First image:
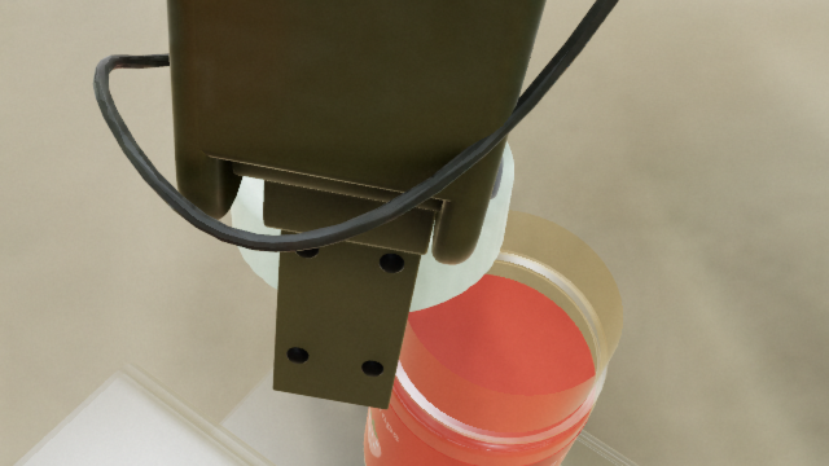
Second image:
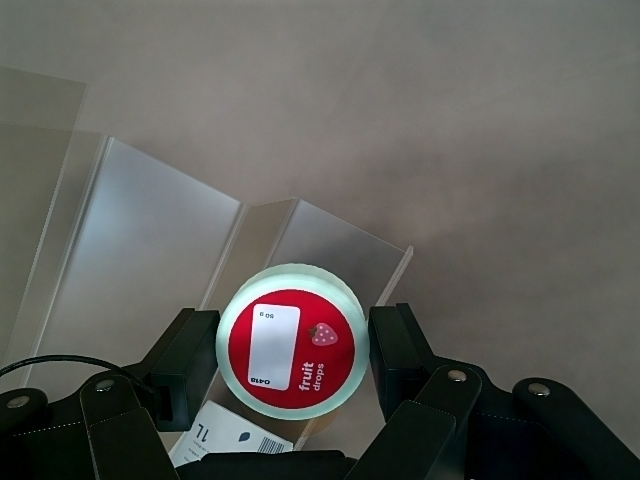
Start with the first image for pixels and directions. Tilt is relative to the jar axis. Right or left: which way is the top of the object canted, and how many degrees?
Left, 4.8 degrees

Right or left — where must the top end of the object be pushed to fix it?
It must be pushed to the right.

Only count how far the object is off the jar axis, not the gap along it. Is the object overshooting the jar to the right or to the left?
left

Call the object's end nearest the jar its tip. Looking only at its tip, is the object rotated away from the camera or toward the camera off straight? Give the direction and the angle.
Toward the camera, 6.9°

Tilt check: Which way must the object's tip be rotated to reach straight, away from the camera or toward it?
The tip must be rotated 6.9° away from the camera.

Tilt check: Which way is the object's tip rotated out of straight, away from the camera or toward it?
The tip is rotated 6.9° toward the camera.

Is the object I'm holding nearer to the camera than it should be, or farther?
It's farther than it should be.

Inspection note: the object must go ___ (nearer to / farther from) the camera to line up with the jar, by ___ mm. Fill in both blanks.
Nearer to, 3 mm

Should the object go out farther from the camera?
No
